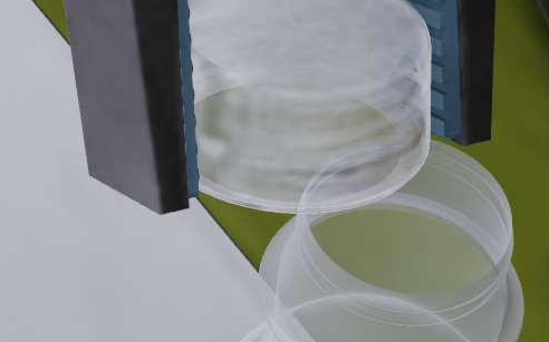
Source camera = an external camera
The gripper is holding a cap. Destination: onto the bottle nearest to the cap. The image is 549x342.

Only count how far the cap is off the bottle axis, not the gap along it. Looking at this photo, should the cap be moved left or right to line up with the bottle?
It should be moved right.

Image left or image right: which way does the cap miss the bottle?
Image left

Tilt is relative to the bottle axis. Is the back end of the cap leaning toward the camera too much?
No

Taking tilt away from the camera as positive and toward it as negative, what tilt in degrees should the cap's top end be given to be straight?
-15.6°

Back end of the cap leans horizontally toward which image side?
Left
